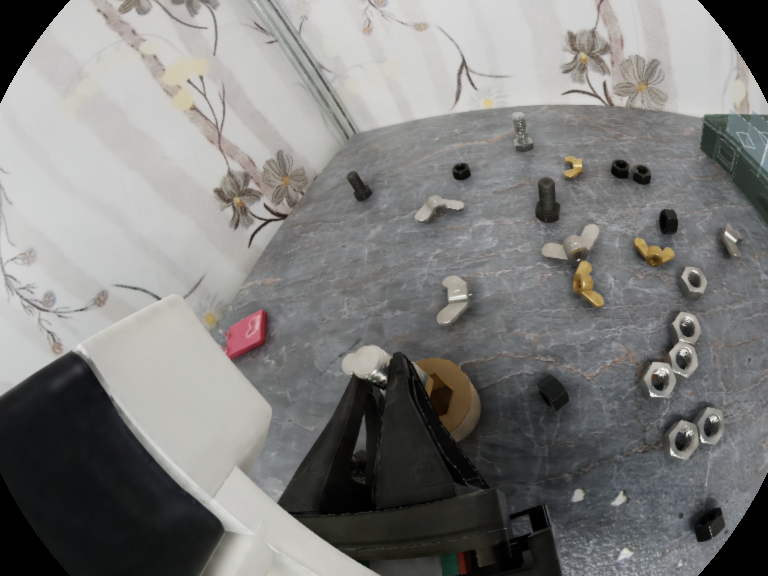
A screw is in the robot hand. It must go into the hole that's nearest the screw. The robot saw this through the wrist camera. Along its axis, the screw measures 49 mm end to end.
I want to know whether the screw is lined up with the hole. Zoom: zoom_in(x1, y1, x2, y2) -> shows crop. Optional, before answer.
zoom_in(340, 330, 490, 480)
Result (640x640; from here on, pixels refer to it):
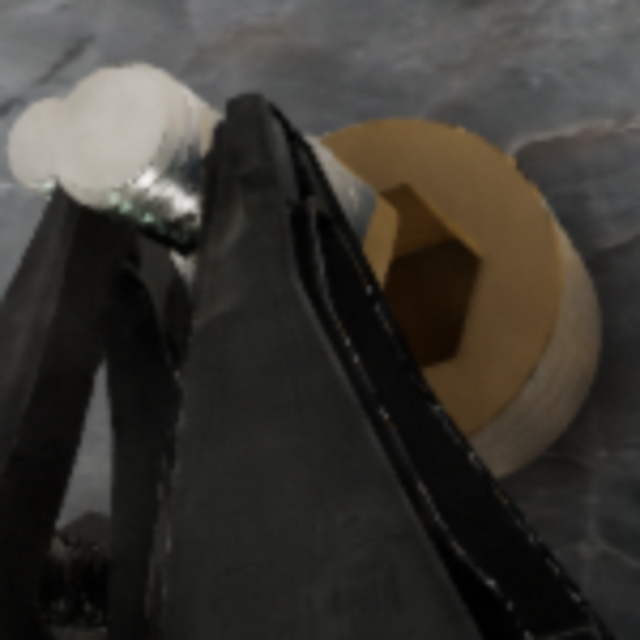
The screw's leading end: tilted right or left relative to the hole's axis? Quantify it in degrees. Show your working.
Leading end at (306, 253)
30 mm back along its center line: (198, 185)
If it were straight, that would be at (213, 182)
The difference has a component of 15.6 px left
At about 8.3 px/mm, that's 15.6 / 8.3 = 1.9 mm
Its back end leans asin(1.9 / 30) = 4° that way, so its leading end points right
So: 4° right
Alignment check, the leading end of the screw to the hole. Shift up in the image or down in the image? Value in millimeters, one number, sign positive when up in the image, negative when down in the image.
-1.2
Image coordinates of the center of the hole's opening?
(379, 285)
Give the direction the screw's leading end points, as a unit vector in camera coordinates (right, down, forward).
[0.48, 0.53, 0.70]
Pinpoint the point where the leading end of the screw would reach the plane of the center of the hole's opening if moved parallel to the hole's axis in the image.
(346, 282)
